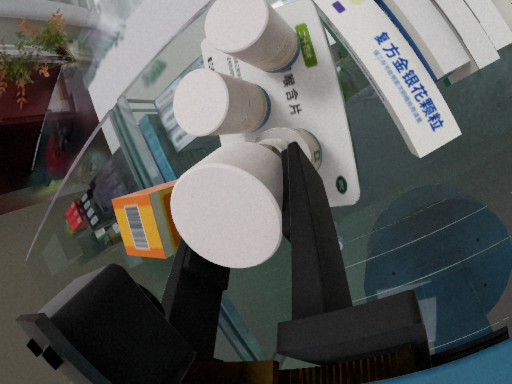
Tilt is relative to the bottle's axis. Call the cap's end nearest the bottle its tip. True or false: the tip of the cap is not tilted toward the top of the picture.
False
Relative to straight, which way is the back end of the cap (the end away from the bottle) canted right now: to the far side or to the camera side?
Camera side
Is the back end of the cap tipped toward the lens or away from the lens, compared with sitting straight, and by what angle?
Toward the lens, 3°
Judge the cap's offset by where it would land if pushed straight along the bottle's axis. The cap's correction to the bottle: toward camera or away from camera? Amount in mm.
Away from camera, 3.5 mm.
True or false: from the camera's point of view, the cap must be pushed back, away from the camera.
True
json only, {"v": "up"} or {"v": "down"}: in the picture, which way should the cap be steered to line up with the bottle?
{"v": "up"}
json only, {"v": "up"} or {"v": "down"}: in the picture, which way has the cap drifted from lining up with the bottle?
{"v": "down"}
